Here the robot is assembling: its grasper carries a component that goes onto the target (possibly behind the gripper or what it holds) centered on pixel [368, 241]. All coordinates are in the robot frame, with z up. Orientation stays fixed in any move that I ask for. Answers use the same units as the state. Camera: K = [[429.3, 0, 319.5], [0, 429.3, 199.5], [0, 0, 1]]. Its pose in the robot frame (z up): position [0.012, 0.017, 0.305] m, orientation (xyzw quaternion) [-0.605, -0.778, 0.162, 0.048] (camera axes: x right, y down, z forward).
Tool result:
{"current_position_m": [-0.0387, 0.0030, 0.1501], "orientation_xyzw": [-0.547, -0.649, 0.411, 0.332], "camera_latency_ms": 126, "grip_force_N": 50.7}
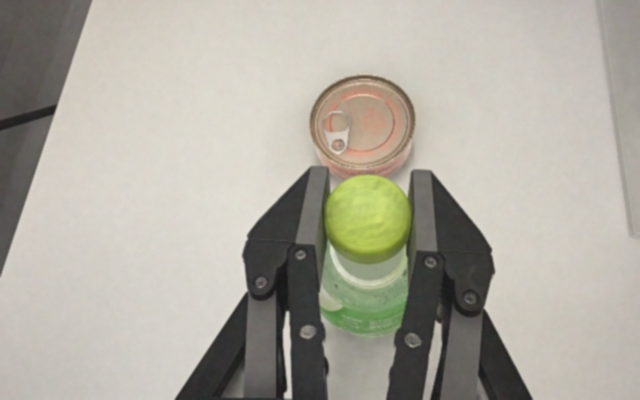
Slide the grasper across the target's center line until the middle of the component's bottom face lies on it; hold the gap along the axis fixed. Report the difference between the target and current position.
[0.0058, 0.0018, 0.0000]
